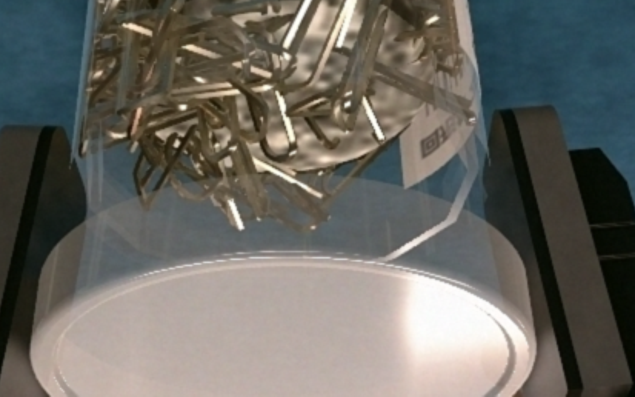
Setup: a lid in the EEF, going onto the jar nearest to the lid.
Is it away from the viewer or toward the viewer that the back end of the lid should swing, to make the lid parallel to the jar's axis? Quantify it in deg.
away, 1 degree

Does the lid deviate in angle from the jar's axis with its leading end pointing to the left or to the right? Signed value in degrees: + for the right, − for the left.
+1

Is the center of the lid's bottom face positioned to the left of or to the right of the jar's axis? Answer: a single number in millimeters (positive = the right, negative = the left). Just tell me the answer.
0.0

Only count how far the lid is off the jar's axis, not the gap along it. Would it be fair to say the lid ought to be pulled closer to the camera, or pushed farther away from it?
pushed

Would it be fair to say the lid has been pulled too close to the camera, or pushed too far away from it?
pulled
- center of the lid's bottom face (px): [283, 303]
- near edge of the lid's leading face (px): [280, 173]
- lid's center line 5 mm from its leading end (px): [283, 343]
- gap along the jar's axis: 17.3 mm
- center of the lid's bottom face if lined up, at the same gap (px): [283, 312]
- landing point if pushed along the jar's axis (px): [280, 179]
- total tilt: 1 degree
